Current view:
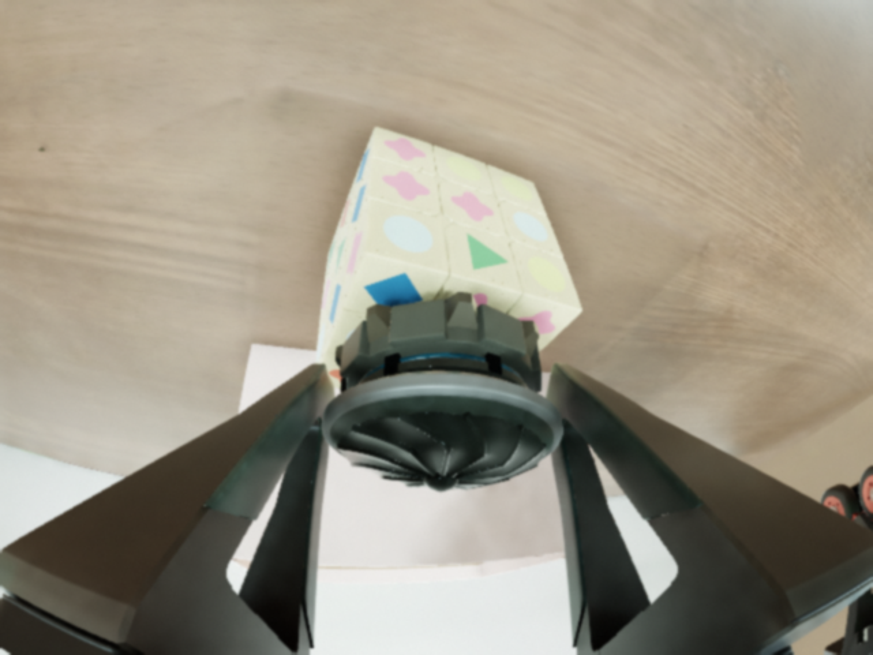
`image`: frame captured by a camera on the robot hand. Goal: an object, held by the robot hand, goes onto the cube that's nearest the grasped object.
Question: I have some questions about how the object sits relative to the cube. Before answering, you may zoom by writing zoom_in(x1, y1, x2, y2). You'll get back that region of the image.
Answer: zoom_in(160, 160, 650, 650)
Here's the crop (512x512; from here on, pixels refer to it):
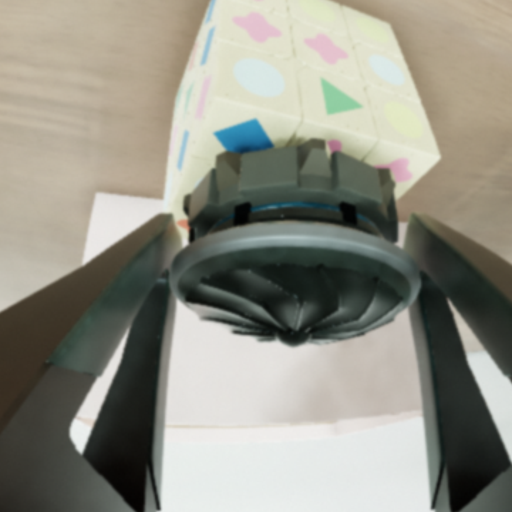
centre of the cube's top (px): (289, 201)
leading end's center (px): (292, 206)
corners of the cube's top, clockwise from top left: (213, 97), (444, 158), (333, 261), (159, 236)
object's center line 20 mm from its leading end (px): (294, 287)
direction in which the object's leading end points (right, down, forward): [-0.01, -0.81, 0.59]
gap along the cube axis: 5.8 mm
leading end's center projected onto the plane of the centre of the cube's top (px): (290, 186)
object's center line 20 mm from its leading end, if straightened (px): (300, 286)
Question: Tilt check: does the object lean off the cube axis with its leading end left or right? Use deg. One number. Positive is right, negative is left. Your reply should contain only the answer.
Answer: 4
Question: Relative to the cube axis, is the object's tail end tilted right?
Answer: no
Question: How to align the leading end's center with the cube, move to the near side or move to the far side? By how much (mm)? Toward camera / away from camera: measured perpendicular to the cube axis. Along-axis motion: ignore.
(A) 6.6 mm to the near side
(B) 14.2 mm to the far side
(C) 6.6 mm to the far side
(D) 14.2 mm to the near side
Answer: C
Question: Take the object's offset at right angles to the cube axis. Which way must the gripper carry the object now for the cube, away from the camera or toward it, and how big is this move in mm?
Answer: Away from the camera, 6.6 mm.
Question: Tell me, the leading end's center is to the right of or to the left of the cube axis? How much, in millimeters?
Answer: 0.7 mm right
